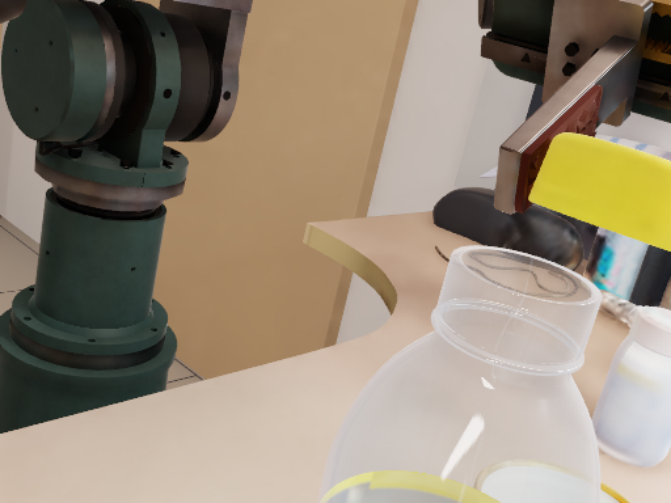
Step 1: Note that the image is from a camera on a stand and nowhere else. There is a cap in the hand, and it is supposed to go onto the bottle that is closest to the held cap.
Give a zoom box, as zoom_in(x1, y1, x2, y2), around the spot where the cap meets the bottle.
zoom_in(280, 70, 670, 460)
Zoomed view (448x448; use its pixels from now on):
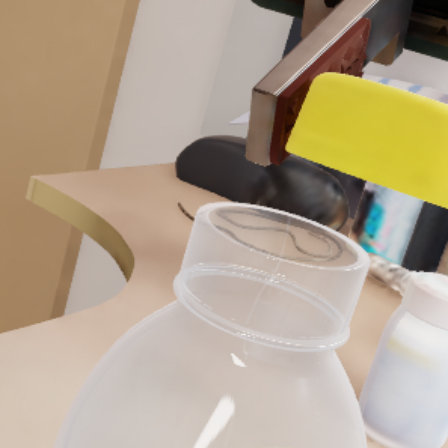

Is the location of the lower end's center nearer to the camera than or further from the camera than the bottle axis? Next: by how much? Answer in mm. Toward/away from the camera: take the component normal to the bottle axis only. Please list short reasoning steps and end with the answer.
Lower end at [382, 184], bottle at [282, 234]
Gap along the axis ≈ 17.1 mm
Pushed straight on, it lands at [356, 263]
Its miss has a component of 5.2 px nearer to the camera
Scale that way ≈ 1.38 px/mm
Offset = 5.2 / 1.38 = 3.8 mm
So: Nearer, 3.8 mm

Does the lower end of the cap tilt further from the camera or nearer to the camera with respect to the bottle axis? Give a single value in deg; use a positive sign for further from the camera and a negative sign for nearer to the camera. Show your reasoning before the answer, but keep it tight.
If it were straight, the cap would be seen about 78° from end-on
It's seen about 89° from end-on
Its back end leans 89 - 78 = 11° further from the camera, so its lower end points nearer to the camera
So: -11

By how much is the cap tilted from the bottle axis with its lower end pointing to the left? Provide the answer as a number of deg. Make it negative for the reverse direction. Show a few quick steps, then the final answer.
Lower end at [382, 184]
10 mm back along its center line: [402, 136]
If it were straight, that would be at [399, 136]
The difference has a component of 3.0 px to the right
At about 5.39 px/mm, that's 3.0 / 5.39 = 0.6 mm
Its back end leans asin(0.6 / 10) = 3° that way, so its lower end points to the left
So: +3
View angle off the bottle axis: 74°
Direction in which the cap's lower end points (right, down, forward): [-0.33, 0.93, 0.15]
